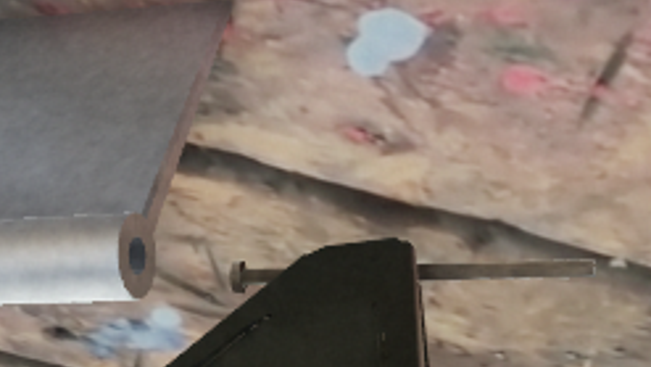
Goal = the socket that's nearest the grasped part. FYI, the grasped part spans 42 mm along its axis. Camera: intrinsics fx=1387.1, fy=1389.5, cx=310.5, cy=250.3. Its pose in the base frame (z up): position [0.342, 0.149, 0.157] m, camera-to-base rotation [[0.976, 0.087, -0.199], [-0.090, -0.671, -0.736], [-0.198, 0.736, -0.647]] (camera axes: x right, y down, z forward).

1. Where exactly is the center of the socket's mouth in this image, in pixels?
[137, 255]
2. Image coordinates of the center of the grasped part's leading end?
[234, 277]
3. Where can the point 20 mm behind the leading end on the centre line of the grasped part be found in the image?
[402, 273]
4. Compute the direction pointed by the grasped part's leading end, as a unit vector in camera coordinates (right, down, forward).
[-0.97, 0.03, 0.23]
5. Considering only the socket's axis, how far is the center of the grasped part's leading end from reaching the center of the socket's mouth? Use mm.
14.1 mm
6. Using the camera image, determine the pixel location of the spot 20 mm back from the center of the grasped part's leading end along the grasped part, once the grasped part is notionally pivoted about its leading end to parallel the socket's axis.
[398, 271]
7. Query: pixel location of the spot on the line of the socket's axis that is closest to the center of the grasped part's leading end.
[243, 251]
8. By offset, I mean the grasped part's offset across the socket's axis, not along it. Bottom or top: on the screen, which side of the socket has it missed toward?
bottom
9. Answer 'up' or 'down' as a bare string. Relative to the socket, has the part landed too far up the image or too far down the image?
down
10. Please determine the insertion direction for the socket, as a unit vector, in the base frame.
[-0.98, -0.18, 0.00]
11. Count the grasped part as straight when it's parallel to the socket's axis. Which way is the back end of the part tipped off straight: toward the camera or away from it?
The back end is tipped away from the camera.
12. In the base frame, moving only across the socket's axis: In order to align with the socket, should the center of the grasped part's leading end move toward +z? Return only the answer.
No
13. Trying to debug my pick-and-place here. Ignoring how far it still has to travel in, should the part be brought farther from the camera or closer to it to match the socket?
Farther
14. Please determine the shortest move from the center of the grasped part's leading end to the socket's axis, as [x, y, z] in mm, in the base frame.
[0.0, -0.1, -4.2]
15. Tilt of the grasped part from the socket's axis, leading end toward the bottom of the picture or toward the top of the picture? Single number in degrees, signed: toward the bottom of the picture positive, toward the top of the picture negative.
-0.5
